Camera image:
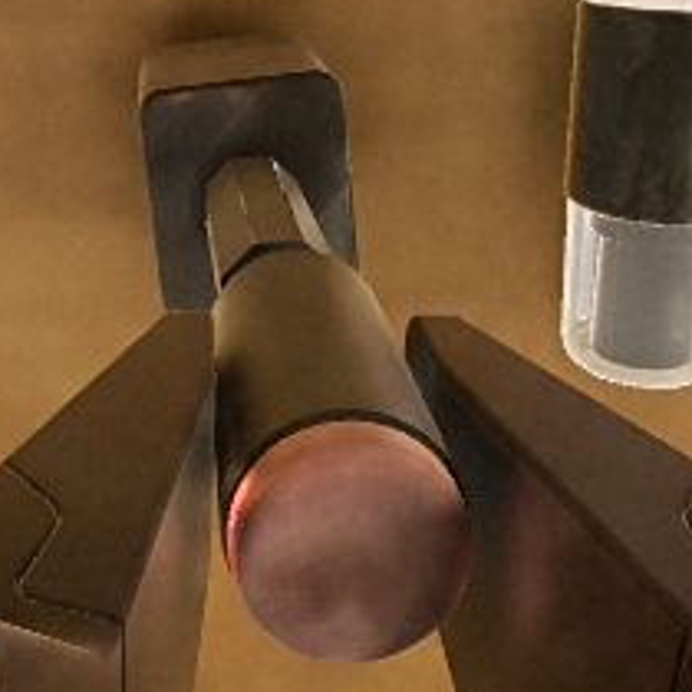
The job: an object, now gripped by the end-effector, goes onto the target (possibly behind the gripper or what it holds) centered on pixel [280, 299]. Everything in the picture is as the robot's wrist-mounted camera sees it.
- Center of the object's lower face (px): [295, 334]
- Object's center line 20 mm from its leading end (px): [313, 406]
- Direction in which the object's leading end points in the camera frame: [-0.02, -0.22, 0.97]
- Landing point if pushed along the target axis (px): [290, 318]

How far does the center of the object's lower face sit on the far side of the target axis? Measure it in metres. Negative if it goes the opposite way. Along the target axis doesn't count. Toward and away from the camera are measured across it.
0.0023

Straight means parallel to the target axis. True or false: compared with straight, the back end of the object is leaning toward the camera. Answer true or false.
true

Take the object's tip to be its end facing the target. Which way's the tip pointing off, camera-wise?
Away from the camera.

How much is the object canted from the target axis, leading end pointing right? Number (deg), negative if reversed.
1

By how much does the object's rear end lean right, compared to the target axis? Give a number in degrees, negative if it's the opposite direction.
-1
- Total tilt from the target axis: 4°
